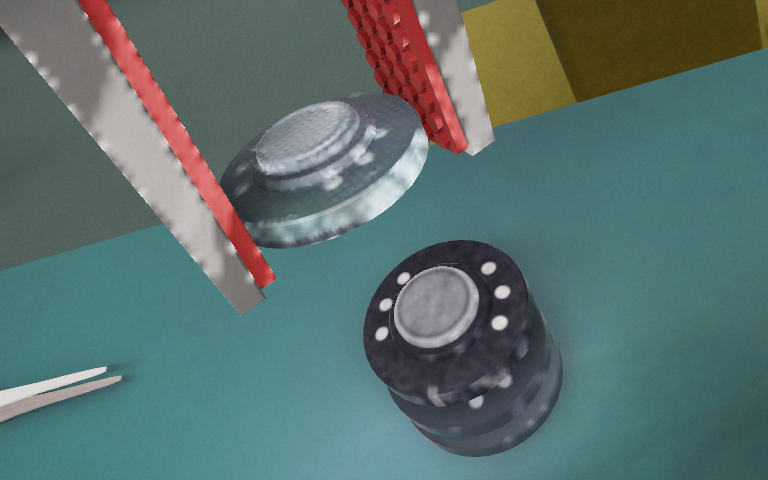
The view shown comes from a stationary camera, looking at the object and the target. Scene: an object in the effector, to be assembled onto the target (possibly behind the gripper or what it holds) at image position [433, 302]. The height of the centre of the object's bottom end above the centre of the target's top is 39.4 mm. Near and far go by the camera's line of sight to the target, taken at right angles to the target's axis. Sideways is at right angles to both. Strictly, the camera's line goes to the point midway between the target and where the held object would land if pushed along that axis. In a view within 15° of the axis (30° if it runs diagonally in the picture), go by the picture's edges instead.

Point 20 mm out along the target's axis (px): [390, 249]
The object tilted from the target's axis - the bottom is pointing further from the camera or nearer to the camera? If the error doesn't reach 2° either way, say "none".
Nearer
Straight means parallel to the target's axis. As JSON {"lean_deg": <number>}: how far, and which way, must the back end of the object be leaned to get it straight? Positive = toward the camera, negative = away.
{"lean_deg": 11}
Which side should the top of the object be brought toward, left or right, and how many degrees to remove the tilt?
Left, 11°
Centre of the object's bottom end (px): [327, 177]
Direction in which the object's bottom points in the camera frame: [0.35, 0.74, 0.57]
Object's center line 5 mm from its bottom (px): [315, 154]
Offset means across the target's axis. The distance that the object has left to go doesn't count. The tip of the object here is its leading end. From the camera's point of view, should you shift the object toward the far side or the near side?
The near side
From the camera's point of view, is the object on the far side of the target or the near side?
The far side
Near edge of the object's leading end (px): [369, 222]
